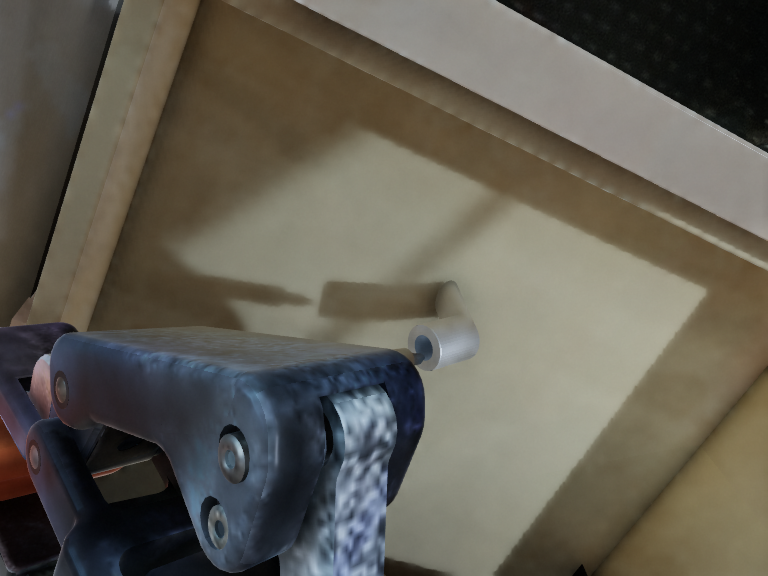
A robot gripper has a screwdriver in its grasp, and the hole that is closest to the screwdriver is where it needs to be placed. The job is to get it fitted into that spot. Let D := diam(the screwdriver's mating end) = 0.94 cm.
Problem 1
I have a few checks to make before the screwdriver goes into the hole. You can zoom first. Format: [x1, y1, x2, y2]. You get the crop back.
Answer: [380, 310, 480, 410]
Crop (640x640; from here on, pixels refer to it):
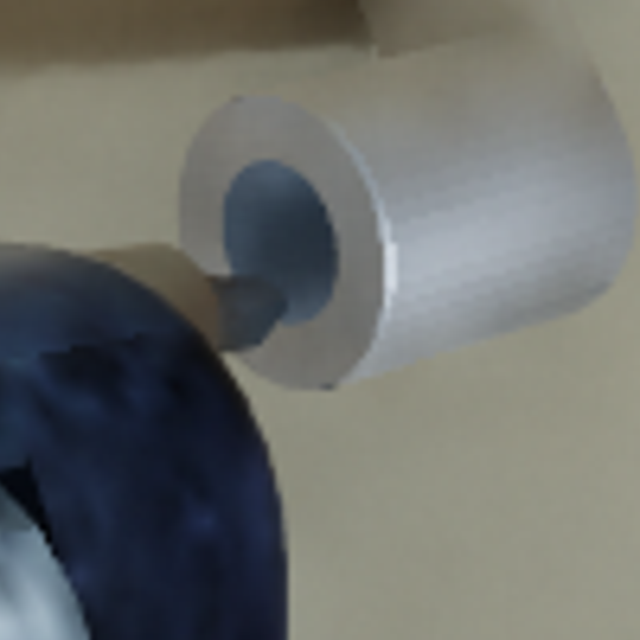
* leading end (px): [282, 300]
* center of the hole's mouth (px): [279, 242]
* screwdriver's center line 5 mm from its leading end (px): [229, 309]
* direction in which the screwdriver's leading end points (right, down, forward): [0.67, -0.03, 0.74]
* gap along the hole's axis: 2 mm
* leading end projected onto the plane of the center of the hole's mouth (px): [307, 293]
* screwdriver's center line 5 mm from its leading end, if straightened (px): [222, 317]
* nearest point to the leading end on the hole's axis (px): [253, 249]
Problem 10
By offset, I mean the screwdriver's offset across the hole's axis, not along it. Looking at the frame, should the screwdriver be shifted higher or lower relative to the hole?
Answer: Higher
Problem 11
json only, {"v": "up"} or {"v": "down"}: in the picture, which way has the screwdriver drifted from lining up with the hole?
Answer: {"v": "down"}
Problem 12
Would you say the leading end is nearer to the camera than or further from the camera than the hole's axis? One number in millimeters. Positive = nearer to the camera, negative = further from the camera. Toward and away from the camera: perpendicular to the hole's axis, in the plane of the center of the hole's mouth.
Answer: 1
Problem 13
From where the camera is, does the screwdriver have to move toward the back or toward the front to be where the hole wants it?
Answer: back
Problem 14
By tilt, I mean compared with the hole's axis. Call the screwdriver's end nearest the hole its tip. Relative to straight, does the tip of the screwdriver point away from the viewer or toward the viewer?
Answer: away
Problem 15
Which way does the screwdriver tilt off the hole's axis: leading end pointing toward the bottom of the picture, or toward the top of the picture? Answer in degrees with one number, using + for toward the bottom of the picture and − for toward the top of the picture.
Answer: 4
